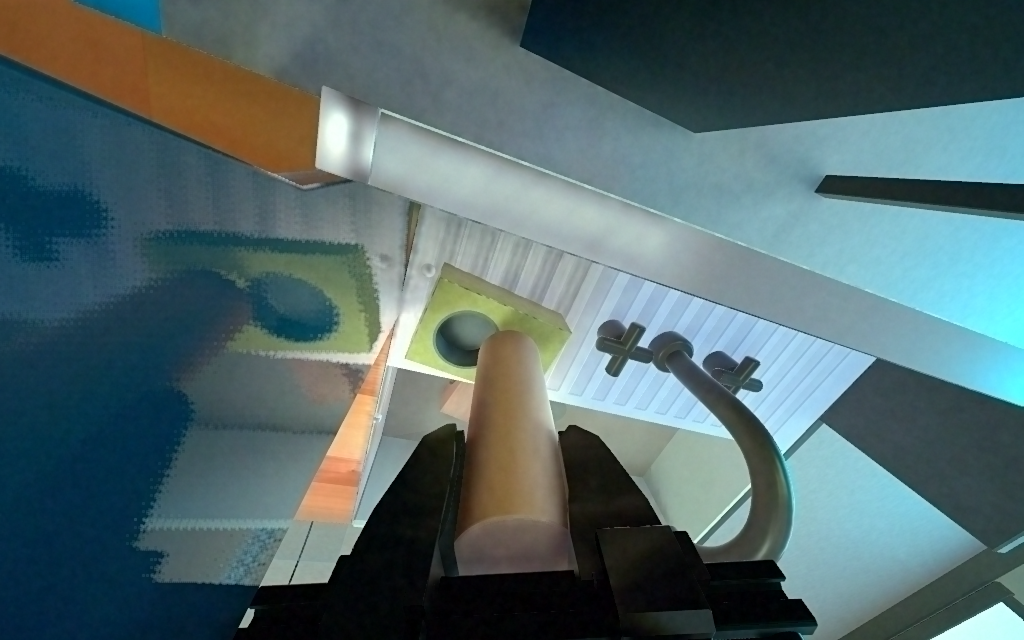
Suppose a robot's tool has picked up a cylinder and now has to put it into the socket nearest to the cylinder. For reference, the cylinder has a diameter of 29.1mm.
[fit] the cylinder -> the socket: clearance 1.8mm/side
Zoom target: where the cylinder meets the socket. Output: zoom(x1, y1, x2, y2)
zoom(320, 170, 690, 540)
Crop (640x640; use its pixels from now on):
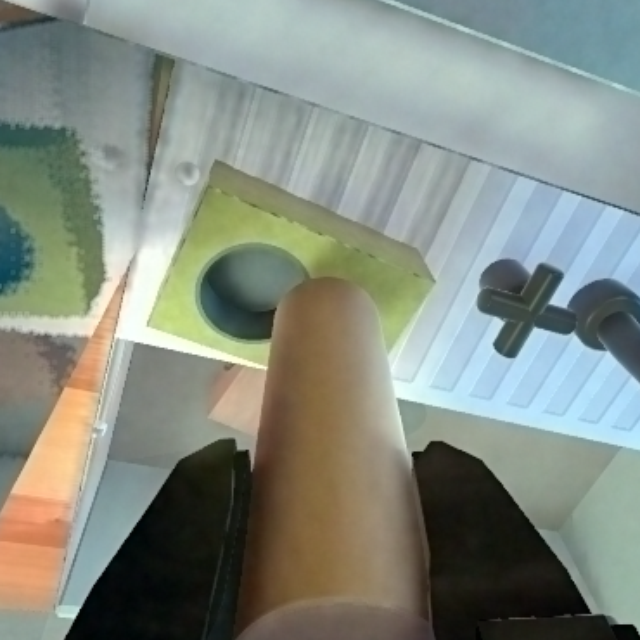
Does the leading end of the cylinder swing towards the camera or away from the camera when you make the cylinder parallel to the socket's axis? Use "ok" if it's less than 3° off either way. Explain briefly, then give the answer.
If it were straight, the cylinder would be seen about 34° from end-on
It's seen about 30° from end-on
Its tail end leans 34 - 30 = 4° towards the camera, so its leading end points away from the camera
Final answer: towards
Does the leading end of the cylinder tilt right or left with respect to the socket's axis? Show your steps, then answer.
Leading end at (326, 324)
50 mm back along its center line: (331, 454)
If it were straight, that would be at (351, 466)
The difference has a component of 20.1 px left
At about 5.12 px/mm, that's 20.1 / 5.12 = 3.9 mm
Its tail end leans asin(3.9 / 50) = 4° that way, so its leading end points right
Final answer: right
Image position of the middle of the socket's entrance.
(254, 295)
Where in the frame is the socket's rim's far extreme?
(259, 340)
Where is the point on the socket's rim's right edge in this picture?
(308, 291)
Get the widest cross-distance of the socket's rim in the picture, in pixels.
109 px
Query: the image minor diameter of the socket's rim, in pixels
93 px
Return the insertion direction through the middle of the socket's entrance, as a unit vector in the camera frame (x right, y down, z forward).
[-0.11, -0.45, 0.89]
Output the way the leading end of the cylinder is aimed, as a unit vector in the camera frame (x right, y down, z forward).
[-0.03, -0.40, 0.92]
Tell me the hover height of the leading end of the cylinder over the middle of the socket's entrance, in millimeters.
17.9 mm
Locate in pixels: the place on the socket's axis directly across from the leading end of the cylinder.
(253, 329)
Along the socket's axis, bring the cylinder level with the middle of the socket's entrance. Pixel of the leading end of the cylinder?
(321, 291)
